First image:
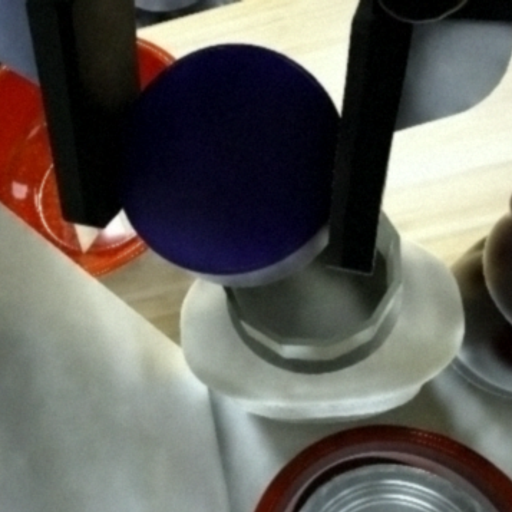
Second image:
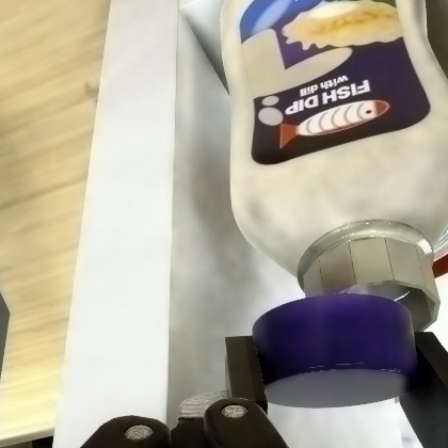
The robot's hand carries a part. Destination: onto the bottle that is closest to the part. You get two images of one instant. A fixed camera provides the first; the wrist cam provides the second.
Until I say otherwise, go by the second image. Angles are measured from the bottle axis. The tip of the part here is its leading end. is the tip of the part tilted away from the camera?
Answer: no

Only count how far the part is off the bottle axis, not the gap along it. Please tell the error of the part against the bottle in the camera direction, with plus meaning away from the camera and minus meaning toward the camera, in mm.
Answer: -13.9 mm

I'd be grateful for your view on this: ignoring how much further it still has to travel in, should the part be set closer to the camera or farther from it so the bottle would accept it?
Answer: farther

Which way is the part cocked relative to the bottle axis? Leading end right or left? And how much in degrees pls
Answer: 3 degrees right

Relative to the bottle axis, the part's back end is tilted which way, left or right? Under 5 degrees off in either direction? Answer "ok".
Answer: ok

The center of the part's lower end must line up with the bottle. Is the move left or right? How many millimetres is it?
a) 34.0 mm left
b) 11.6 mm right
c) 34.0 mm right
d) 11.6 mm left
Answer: b

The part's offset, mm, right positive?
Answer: -11.6 mm
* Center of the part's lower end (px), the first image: (242, 182)
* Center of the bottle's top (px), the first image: (307, 257)
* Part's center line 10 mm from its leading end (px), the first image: (232, 168)
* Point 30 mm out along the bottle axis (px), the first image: (299, 190)
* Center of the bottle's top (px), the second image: (373, 318)
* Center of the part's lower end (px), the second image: (328, 323)
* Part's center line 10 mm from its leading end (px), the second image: (332, 361)
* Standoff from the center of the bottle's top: 7.7 mm
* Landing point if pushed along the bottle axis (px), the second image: (325, 298)
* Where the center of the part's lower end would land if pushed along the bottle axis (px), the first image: (247, 199)

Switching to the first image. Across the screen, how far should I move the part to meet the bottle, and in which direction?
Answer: 9.2 mm to the right
